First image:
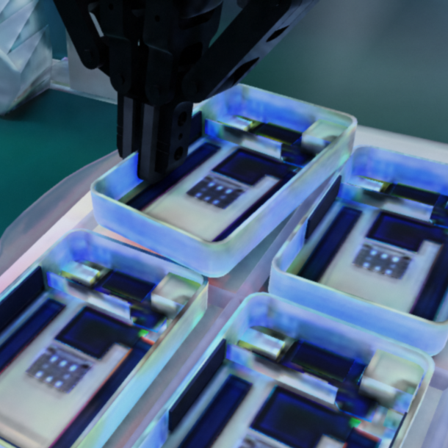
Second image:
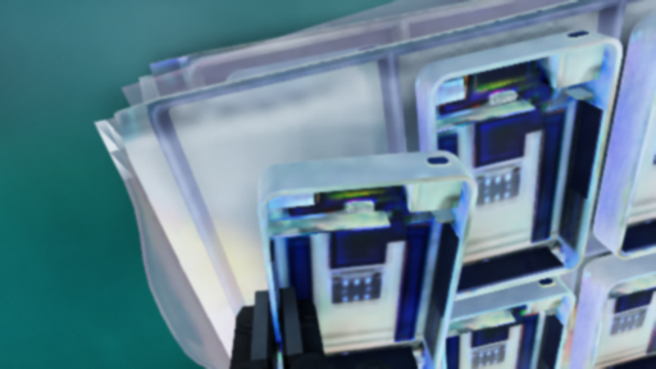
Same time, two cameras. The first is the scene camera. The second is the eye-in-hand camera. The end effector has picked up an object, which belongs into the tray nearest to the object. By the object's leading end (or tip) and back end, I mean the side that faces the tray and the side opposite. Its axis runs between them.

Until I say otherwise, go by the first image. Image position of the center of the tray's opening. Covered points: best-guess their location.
[211, 193]
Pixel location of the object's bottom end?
[225, 188]
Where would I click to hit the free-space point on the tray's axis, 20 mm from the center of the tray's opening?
[213, 157]
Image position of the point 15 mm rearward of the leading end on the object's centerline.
[226, 159]
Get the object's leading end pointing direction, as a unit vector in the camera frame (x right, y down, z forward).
[0.13, 0.73, 0.67]
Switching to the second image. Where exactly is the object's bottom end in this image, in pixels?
[356, 269]
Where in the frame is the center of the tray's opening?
[307, 219]
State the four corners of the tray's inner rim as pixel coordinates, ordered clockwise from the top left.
[154, 107], [388, 55], [412, 295], [250, 335]
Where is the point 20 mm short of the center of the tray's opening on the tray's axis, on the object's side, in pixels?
[313, 250]
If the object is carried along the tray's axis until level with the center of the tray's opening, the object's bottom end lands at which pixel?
[347, 242]
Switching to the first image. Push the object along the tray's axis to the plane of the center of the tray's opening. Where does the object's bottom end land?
[223, 220]
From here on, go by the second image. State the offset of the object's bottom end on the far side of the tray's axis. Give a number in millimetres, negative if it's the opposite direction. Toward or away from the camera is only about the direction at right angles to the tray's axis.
17
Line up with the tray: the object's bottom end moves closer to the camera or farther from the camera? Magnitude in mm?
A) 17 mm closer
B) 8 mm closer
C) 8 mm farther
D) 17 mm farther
A
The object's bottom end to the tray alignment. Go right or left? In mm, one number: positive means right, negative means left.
-14
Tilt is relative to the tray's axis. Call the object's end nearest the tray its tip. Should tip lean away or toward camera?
away
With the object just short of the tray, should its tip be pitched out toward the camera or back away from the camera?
Back away from the camera
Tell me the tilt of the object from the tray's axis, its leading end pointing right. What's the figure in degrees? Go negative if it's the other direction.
1
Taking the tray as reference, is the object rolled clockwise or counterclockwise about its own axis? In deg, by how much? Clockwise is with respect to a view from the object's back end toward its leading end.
clockwise, 9°
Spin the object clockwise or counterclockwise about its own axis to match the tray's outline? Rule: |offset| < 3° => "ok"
counterclockwise
